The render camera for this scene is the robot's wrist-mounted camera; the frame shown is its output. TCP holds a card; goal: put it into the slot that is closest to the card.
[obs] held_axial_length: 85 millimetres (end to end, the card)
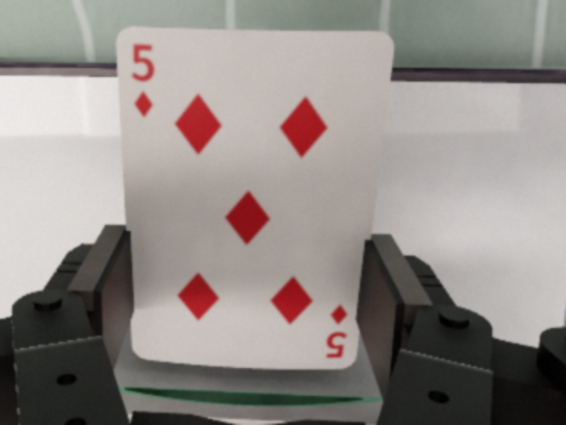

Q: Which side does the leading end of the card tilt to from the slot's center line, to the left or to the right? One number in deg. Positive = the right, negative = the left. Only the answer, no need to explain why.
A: -0.4

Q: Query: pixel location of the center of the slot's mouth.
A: [242, 398]

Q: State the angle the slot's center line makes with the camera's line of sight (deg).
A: 53.3°

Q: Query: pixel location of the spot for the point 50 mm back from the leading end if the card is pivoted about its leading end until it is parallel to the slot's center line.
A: [247, 173]

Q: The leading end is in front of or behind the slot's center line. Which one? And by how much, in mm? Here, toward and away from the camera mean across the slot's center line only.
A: behind, 6 mm

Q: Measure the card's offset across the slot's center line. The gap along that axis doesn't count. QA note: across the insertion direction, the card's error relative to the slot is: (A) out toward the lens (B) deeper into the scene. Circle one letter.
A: B

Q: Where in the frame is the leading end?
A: [242, 365]

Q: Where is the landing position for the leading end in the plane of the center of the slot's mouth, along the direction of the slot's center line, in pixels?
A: [242, 382]

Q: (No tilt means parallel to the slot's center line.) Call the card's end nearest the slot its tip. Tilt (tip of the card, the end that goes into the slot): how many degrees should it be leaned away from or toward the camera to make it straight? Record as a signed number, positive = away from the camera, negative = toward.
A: -8.8°

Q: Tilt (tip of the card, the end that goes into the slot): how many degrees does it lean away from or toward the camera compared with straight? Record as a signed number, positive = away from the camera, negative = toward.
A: 8.8°

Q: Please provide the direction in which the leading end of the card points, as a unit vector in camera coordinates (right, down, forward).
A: [-0.01, 0.92, 0.39]
